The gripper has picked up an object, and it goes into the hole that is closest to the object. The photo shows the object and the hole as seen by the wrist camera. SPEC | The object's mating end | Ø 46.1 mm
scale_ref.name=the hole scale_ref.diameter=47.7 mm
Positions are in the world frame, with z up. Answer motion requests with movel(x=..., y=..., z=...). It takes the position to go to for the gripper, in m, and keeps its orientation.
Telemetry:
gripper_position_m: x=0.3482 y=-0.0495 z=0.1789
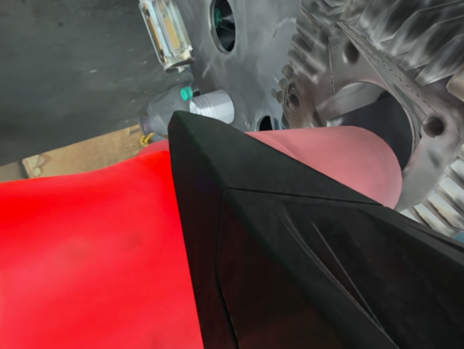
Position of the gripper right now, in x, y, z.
x=0.3482 y=-0.0495 z=0.1789
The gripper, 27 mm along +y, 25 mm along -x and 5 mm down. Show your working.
Now at x=0.3482 y=-0.0495 z=0.1789
Move by x=-0.0250 y=0.0270 z=-0.0050
x: 0.3482 - 0.0250 = 0.3232
y: -0.0495 + 0.0270 = -0.0225
z: 0.1789 - 0.0050 = 0.1739
Final answer: movel(x=0.3232, y=-0.0225, z=0.1739)
